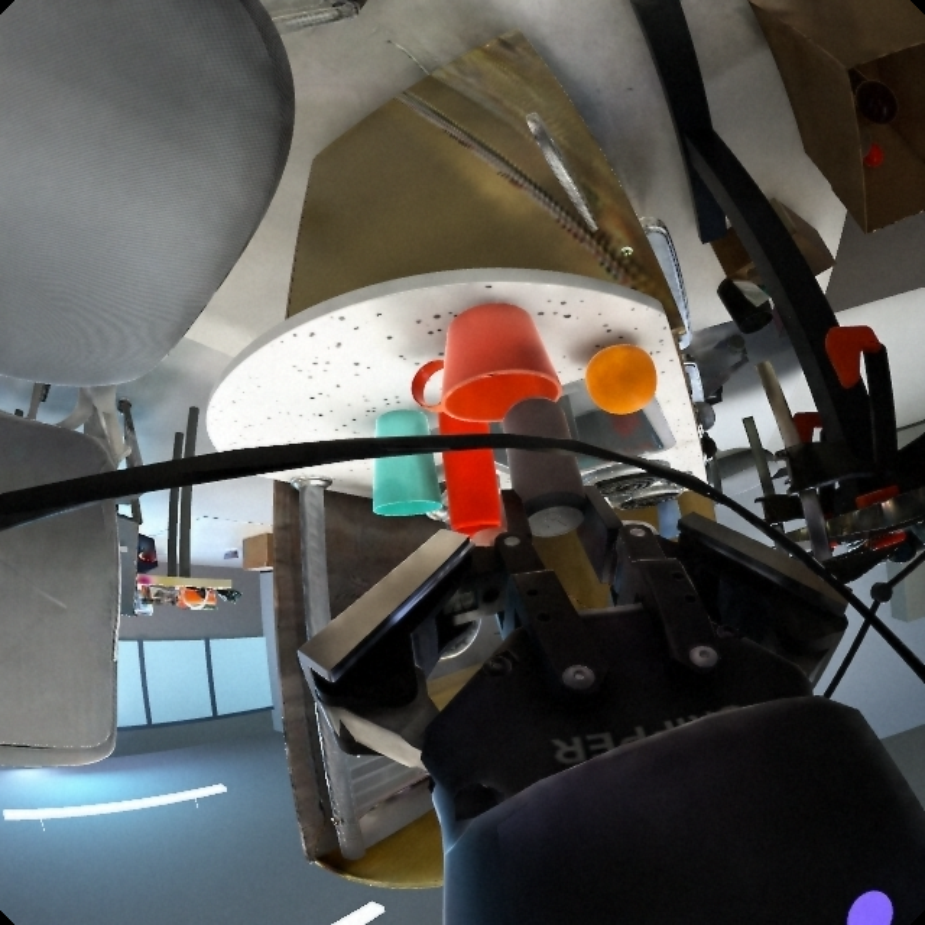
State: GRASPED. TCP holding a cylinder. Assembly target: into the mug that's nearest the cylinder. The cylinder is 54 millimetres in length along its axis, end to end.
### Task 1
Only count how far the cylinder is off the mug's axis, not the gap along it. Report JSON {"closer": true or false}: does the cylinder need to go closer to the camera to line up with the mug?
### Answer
{"closer": false}
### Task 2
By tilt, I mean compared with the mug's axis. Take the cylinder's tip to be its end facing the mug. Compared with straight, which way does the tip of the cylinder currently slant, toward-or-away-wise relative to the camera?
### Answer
Away from the camera
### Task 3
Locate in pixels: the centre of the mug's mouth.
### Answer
(501, 399)
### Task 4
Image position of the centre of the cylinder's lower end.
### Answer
(532, 414)
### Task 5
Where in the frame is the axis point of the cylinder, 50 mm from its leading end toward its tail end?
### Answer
(552, 512)
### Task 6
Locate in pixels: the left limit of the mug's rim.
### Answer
(446, 408)
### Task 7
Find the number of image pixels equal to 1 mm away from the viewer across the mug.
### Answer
0.9
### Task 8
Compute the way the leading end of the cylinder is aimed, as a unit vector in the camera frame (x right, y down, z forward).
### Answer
[-0.05, -0.79, 0.61]
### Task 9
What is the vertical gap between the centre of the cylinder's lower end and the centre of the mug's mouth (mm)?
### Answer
14.4 mm
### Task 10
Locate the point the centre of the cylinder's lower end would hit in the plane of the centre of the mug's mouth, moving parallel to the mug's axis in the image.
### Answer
(527, 385)
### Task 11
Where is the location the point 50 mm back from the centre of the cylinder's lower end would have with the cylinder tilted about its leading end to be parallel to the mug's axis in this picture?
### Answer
(550, 527)
